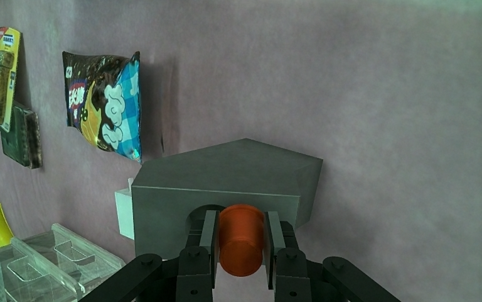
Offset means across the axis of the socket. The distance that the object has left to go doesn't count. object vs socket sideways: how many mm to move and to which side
16.4 mm, left
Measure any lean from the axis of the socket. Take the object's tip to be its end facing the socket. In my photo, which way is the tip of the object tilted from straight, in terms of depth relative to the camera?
Away from the camera
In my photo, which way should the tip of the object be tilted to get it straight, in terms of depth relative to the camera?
Toward the camera
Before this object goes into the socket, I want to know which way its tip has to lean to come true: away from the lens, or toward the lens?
Toward the lens
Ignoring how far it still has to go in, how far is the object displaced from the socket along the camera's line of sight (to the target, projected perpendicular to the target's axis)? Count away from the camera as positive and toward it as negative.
-6.2 mm
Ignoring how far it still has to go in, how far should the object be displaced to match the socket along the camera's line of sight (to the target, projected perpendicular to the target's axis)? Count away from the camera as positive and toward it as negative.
+6.2 mm
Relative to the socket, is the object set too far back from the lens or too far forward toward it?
Too far forward toward the lens, 6.2 mm.
